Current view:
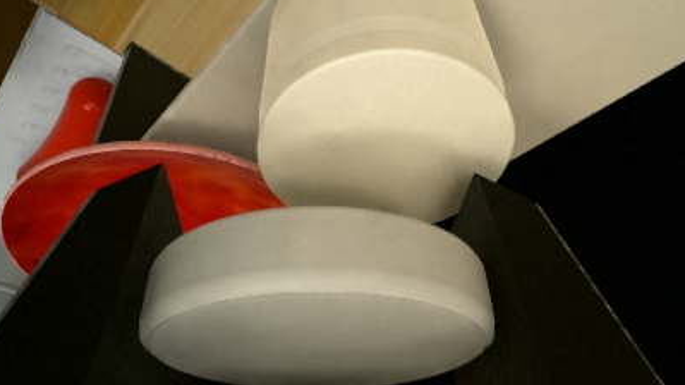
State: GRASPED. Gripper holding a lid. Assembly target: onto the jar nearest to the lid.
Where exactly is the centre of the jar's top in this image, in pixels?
(384, 161)
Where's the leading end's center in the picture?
(319, 291)
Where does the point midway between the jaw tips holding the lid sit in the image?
(318, 222)
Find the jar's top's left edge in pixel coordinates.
(257, 167)
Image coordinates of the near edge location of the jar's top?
(388, 49)
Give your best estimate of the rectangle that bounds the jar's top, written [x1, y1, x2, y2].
[258, 51, 515, 234]
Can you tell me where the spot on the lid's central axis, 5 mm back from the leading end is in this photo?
(319, 326)
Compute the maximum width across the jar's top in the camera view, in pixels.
260 px
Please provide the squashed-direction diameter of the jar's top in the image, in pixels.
182 px
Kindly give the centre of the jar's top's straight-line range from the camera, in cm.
7.4 cm
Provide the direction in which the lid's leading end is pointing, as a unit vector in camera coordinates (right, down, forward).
[-0.02, -0.84, 0.54]
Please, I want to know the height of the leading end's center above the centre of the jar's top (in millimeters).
19 mm
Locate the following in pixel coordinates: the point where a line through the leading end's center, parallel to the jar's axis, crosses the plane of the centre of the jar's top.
(320, 188)
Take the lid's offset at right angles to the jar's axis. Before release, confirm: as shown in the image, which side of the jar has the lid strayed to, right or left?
Left
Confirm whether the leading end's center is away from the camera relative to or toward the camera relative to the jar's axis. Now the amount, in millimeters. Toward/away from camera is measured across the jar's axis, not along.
Away, 6 mm
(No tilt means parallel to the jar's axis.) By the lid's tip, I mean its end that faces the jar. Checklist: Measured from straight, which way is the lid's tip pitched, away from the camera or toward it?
The tip is pitched 6° toward the camera.
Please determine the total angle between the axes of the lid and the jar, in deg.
6 degrees
